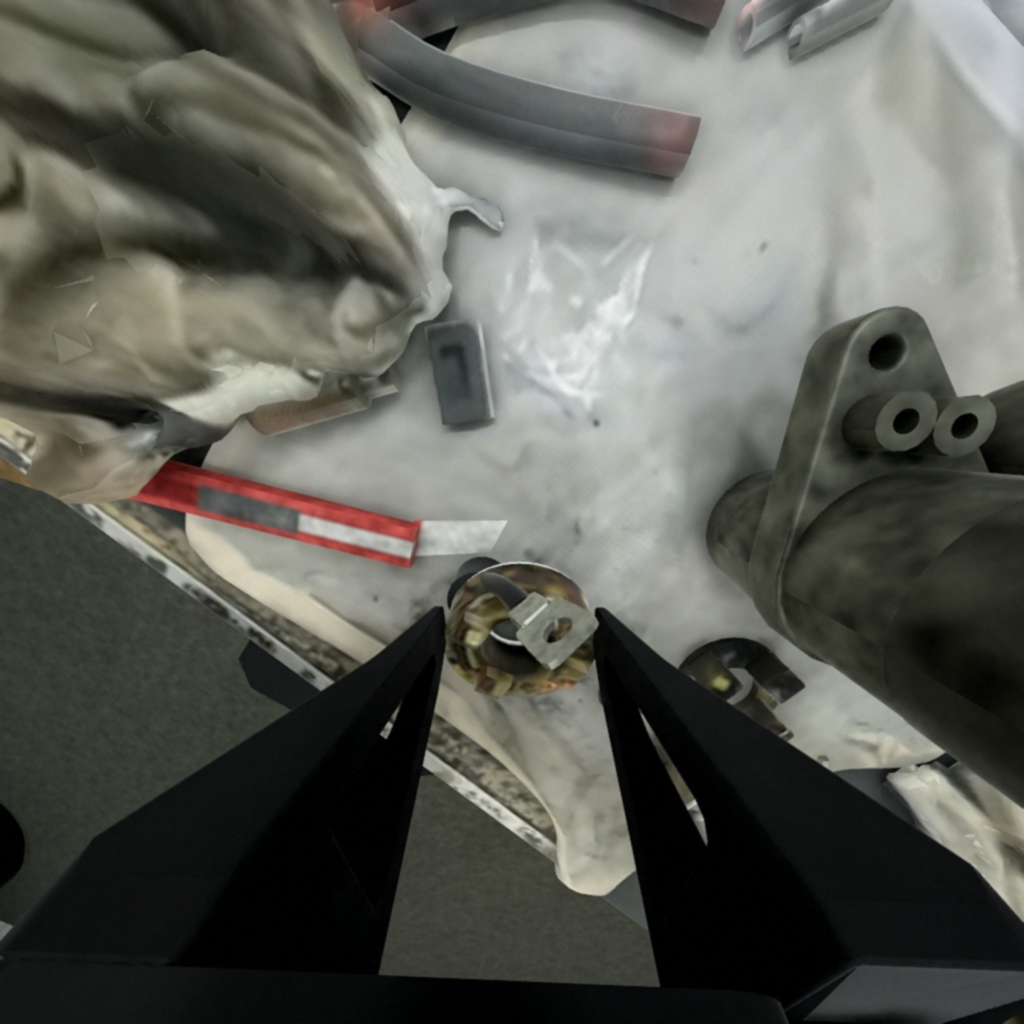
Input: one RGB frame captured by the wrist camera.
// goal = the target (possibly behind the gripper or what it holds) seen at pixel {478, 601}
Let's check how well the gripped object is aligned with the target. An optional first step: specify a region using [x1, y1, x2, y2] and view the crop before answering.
[390, 500, 720, 830]
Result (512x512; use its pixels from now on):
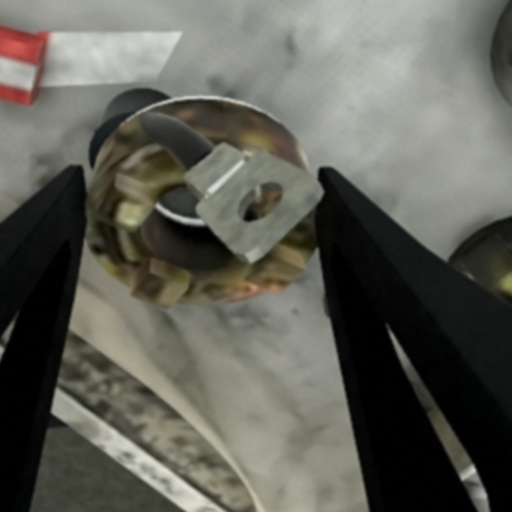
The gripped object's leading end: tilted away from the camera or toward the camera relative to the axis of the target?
Toward
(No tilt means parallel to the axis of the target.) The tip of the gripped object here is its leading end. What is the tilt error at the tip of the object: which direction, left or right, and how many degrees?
Left, 2°
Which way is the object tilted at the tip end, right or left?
Left
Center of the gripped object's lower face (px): (201, 180)
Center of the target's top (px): (136, 156)
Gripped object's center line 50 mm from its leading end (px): (203, 412)
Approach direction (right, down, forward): [0.02, -0.24, 0.97]
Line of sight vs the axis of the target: 30 deg
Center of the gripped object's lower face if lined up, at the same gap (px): (132, 173)
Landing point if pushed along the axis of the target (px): (201, 163)
